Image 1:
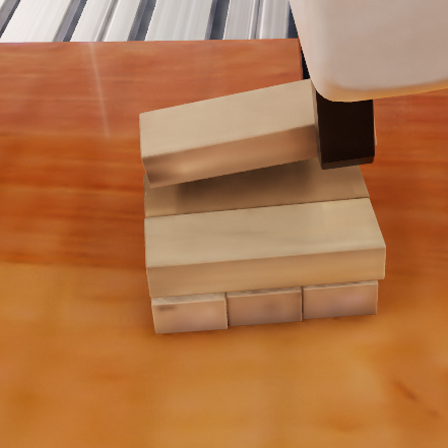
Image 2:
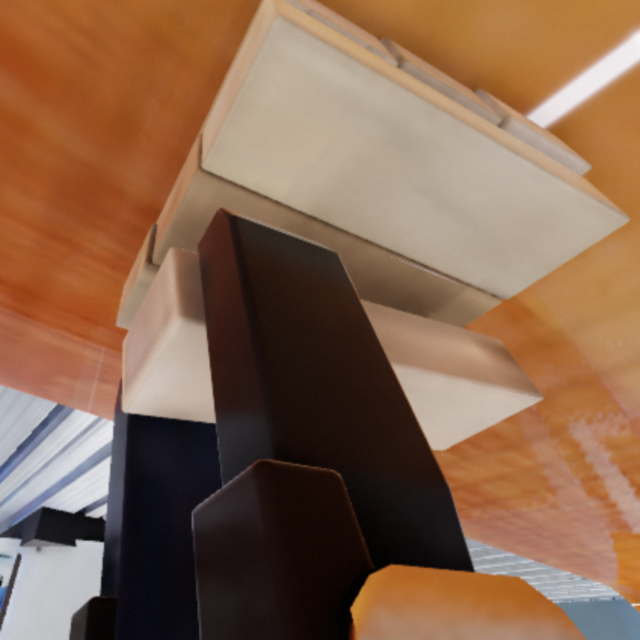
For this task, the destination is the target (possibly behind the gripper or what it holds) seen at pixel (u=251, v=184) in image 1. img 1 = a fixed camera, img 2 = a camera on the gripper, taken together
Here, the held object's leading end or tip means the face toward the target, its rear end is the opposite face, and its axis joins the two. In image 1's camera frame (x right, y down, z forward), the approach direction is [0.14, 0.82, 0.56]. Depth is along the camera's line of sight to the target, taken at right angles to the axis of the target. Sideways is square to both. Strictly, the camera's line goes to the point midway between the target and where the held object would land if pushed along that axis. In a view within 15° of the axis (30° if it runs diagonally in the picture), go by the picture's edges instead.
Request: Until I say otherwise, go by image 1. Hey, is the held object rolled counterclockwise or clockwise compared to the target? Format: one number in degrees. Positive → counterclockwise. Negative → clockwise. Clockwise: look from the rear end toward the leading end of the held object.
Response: 0
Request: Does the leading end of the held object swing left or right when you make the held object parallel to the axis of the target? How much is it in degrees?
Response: left, 7 deg
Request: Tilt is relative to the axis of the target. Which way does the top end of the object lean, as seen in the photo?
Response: Left
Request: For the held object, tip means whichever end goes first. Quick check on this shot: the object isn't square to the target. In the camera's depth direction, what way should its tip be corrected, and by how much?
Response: Toward the camera, 4°
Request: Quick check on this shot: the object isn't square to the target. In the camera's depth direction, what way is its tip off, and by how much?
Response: Away from the camera, 4°
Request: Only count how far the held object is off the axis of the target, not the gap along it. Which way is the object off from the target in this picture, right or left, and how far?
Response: Right, 2.4 mm
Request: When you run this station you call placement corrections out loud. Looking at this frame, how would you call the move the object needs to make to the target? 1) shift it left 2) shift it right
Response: 1
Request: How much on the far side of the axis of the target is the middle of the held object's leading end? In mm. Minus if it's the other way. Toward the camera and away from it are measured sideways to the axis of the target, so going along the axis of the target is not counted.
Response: 3.4
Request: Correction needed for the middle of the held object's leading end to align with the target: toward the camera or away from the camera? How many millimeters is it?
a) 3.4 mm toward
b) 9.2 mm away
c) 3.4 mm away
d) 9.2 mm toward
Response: a
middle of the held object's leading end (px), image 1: (256, 145)
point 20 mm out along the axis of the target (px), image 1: (249, 137)
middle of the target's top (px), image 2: (331, 283)
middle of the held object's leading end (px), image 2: (323, 339)
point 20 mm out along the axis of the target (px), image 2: (352, 359)
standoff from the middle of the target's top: 14.1 mm
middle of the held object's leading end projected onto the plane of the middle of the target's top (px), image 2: (312, 288)
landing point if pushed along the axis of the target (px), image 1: (258, 177)
